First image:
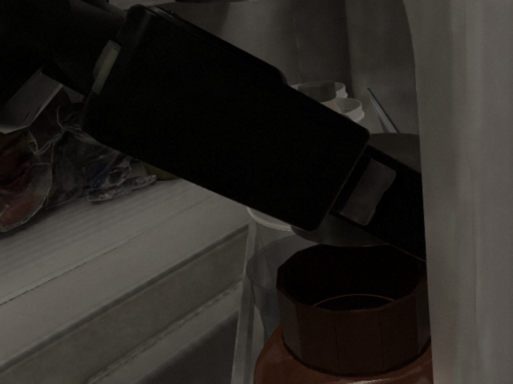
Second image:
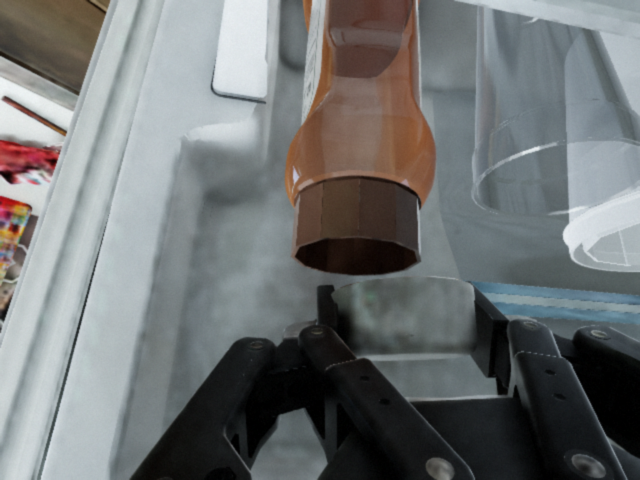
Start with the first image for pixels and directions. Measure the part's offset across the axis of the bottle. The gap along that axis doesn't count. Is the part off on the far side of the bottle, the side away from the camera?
Yes

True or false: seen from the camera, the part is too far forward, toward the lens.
False

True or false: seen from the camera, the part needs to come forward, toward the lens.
True

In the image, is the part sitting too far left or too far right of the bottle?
Right

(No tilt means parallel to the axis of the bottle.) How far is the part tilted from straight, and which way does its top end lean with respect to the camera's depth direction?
4 degrees, top end away from the camera
